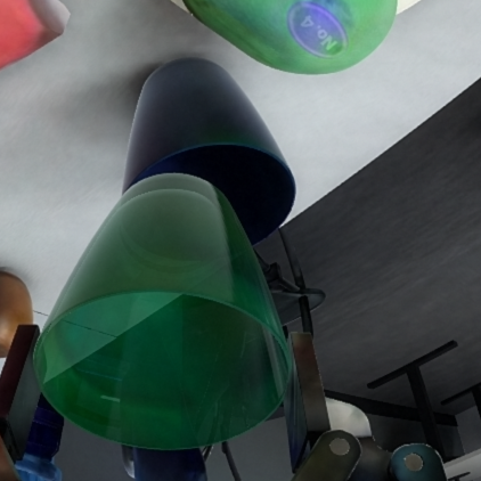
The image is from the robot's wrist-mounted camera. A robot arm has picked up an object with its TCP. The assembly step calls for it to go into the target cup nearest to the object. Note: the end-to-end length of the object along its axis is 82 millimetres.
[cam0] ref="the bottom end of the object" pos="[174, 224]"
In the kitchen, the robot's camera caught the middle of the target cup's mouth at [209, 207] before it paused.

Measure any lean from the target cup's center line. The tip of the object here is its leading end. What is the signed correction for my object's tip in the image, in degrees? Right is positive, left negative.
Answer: -5°
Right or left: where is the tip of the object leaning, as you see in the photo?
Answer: right
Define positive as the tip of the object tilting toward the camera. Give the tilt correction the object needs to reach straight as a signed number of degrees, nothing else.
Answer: 17
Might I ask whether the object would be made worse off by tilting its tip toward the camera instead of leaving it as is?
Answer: No
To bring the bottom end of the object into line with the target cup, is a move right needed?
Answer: yes
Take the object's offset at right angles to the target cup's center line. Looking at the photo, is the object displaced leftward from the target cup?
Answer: Yes
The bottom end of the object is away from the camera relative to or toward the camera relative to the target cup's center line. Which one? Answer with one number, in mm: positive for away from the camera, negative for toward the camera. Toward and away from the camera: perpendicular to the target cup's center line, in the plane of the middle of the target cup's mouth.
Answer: -7.4
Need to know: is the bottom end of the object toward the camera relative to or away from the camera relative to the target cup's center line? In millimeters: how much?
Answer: toward, 7.4 mm
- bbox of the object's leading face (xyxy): [113, 171, 235, 271]
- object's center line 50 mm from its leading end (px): [170, 310]
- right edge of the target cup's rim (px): [294, 194]
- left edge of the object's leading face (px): [113, 231]
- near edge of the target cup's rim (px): [202, 145]
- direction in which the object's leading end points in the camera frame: [0.06, -0.54, 0.84]
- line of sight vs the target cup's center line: 51°
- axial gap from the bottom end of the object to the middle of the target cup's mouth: 12.0 mm
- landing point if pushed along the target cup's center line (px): [171, 202]
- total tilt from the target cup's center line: 17°
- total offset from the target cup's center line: 17.8 mm
